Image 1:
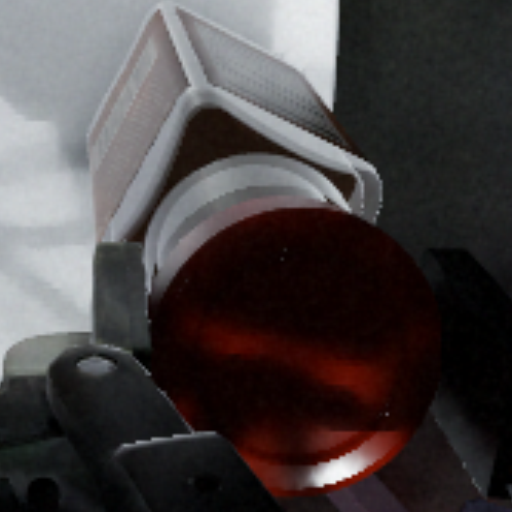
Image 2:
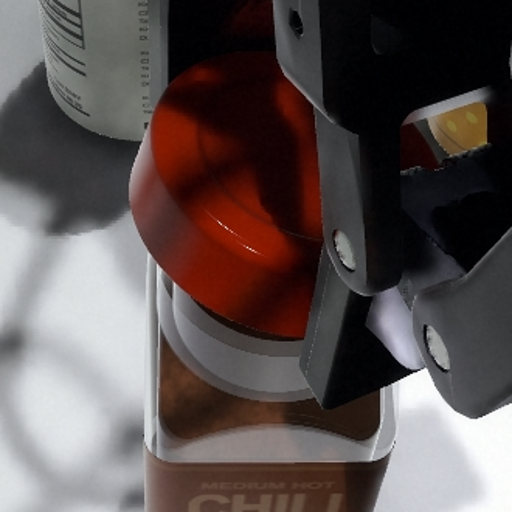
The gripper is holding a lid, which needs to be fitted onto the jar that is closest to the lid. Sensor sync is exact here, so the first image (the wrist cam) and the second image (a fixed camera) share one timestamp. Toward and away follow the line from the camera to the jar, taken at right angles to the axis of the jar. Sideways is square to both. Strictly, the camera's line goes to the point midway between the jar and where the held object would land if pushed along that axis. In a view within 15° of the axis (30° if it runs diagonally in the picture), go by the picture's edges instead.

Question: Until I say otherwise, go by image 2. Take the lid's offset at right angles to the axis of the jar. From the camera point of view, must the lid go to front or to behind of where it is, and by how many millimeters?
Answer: To behind, 1.8 mm
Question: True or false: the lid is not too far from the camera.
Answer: True
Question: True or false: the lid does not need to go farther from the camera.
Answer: False
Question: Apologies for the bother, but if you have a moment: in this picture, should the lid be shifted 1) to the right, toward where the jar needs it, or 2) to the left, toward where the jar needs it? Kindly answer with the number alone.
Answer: 1
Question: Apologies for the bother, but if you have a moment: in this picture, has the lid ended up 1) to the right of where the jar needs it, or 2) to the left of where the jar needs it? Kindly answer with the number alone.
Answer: 2
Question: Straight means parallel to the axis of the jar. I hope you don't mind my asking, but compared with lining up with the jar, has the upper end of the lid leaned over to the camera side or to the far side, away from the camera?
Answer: Far side
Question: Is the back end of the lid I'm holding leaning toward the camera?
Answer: No.
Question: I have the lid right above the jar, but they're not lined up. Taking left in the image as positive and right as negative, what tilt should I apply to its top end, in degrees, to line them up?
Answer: 12.9°
